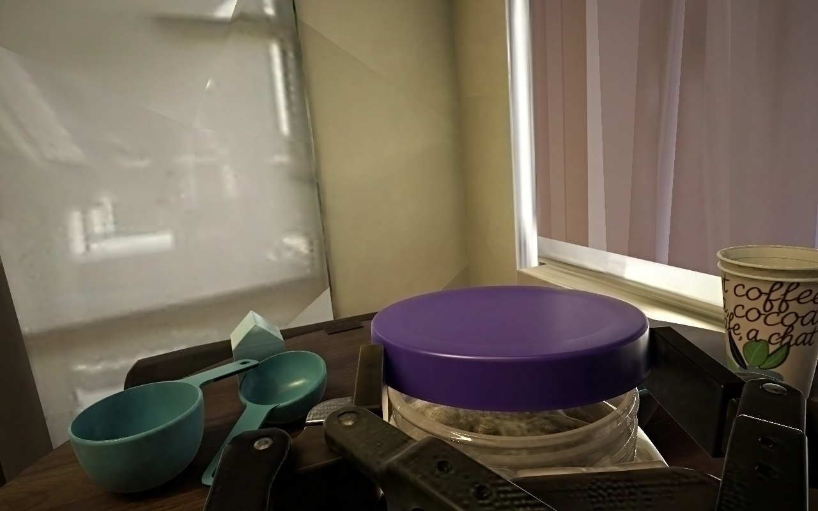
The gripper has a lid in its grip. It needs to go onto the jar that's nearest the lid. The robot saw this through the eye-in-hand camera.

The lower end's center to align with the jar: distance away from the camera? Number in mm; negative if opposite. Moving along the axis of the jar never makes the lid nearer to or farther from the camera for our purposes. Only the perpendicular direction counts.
1.3
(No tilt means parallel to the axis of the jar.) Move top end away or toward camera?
toward
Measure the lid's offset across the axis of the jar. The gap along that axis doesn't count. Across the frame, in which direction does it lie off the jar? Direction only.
left
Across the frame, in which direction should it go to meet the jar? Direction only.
right
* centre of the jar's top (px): x=508, y=370
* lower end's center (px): x=504, y=351
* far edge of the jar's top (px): x=506, y=327
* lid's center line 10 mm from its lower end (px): x=503, y=324
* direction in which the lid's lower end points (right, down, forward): [0.06, 0.99, 0.14]
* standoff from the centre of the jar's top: 7.8 mm
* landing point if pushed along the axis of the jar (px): x=504, y=372
